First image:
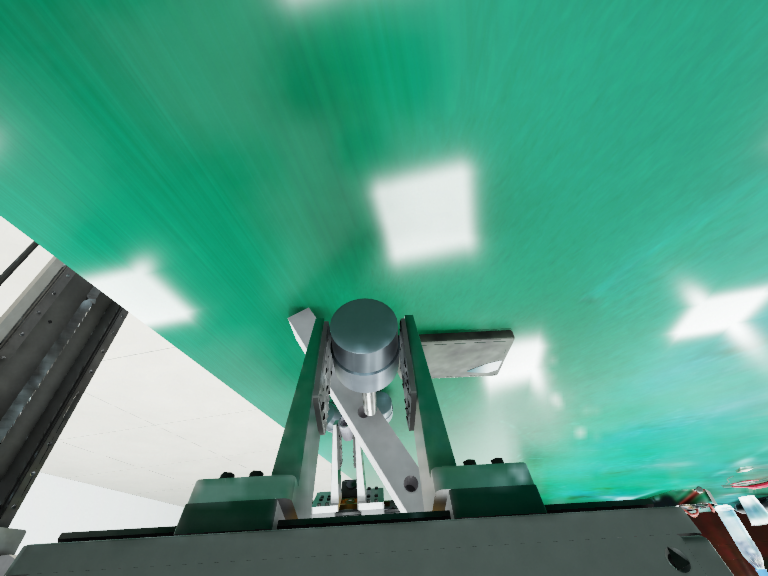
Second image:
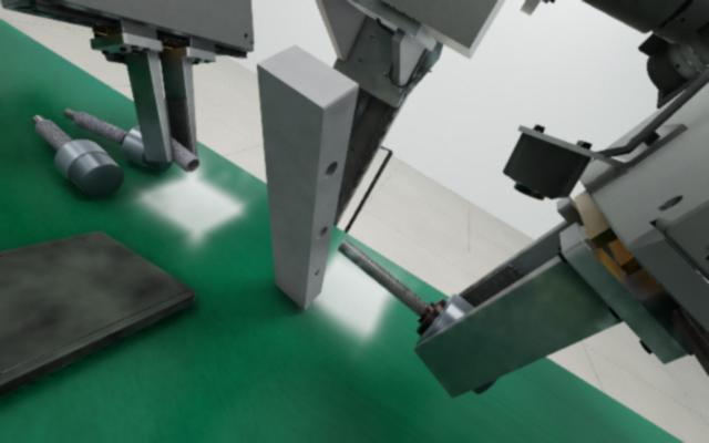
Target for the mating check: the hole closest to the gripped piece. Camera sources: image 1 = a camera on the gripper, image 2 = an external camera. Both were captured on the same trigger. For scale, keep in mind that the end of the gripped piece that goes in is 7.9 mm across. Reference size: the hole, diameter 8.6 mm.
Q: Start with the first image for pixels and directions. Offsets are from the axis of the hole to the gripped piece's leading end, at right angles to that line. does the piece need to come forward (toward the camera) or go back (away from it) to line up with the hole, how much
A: back, 5.6 mm

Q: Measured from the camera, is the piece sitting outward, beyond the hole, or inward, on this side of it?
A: Inward

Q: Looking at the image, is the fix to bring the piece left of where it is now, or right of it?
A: The fix is to bring it left.

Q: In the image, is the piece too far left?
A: No

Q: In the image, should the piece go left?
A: Yes
